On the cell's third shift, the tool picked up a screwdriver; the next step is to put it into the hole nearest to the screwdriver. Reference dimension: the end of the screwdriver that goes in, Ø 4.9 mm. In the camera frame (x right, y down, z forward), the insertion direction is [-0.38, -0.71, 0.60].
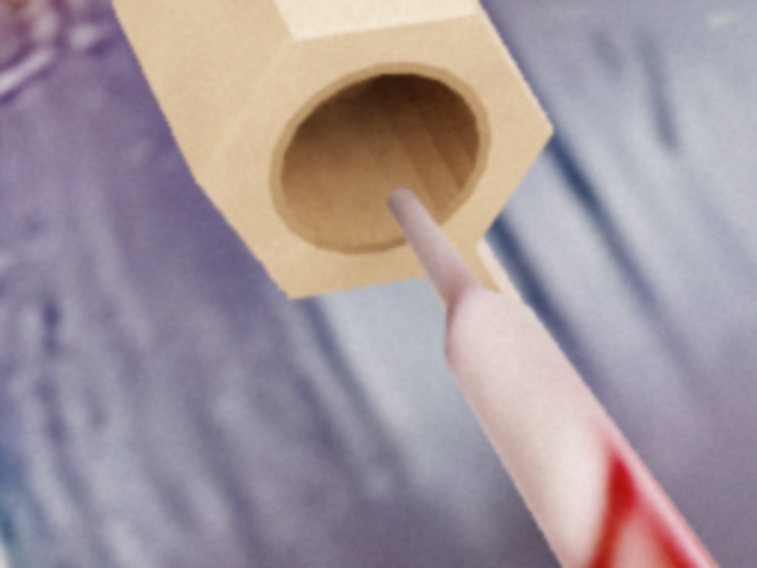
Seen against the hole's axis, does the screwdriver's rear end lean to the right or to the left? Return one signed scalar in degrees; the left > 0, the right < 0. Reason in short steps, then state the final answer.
Leading end at (398, 197)
20 mm back along its center line: (567, 458)
If it were straight, that would be at (536, 456)
The difference has a component of 26.9 px to the right
At about 21.47 px/mm, that's 26.9 / 21.47 = 1.3 mm
Its rear end leans asin(1.3 / 20) = 4° that way, so its leading end points to the left
=> -4
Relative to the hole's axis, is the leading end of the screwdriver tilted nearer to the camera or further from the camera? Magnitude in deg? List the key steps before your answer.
Leading end at (398, 197)
20 mm back along its center line: (567, 458)
If it were straight, that would be at (536, 456)
The difference has a component of 17.1 px further from the camera
At about 14.79 px/mm, that's 17.1 / 14.79 = 1.2 mm
Its rear end leans asin(1.2 / 20) = 3° that way, so its leading end points nearer to the camera
=> 3° nearer
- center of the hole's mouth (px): (381, 160)
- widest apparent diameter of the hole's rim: 208 px
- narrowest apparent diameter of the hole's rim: 159 px
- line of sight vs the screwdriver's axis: 45°
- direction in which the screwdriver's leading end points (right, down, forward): [-0.45, -0.71, 0.55]
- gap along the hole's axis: 3.0 mm
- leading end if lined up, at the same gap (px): (400, 196)
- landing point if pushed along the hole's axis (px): (379, 160)
